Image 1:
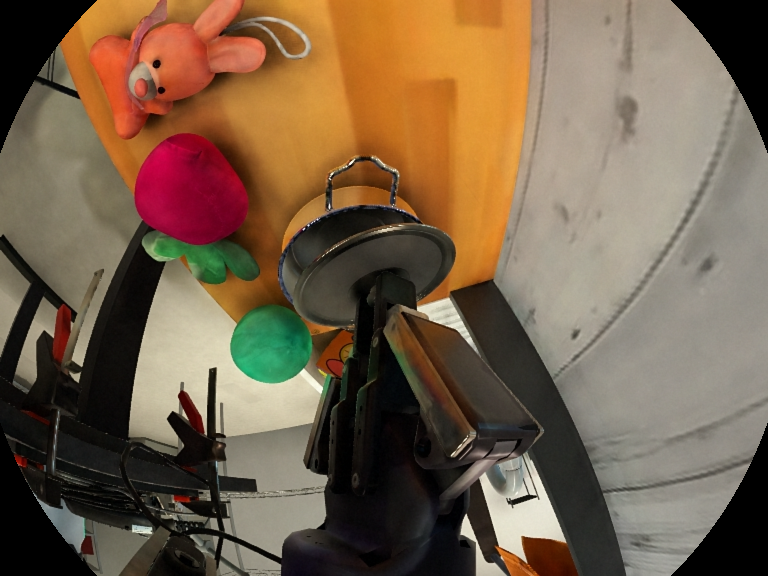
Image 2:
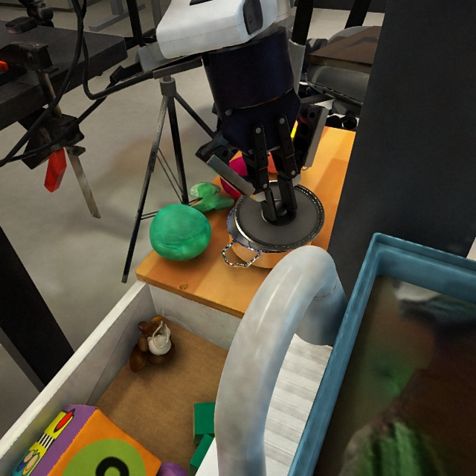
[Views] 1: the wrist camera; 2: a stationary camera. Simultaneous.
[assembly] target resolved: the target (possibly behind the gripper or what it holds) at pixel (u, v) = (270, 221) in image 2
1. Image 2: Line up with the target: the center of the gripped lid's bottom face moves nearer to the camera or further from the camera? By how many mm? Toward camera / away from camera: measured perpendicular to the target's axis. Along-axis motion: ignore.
Further, 1.4 mm
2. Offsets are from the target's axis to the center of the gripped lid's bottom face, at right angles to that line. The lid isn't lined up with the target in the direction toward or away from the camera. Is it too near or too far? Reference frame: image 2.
Too near
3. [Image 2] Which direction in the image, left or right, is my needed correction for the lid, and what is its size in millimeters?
Left, 8.5 mm
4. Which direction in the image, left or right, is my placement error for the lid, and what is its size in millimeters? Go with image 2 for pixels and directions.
Right, 8.5 mm
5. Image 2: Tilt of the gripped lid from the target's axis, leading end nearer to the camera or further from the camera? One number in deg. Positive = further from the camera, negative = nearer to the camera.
+11
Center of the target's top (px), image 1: (359, 274)
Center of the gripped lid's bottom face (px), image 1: (377, 282)
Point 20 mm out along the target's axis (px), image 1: (366, 299)
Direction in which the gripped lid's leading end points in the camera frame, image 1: [-0.33, -0.82, 0.46]
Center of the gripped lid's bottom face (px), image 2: (278, 214)
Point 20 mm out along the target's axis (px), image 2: (271, 207)
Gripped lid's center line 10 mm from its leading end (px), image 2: (279, 208)
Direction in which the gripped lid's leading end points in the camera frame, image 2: [0.04, 0.59, 0.81]
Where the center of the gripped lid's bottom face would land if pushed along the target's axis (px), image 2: (278, 222)
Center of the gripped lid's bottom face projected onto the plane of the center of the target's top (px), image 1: (372, 268)
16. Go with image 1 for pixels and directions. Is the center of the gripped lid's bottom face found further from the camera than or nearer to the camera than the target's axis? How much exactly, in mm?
Nearer, 1.5 mm
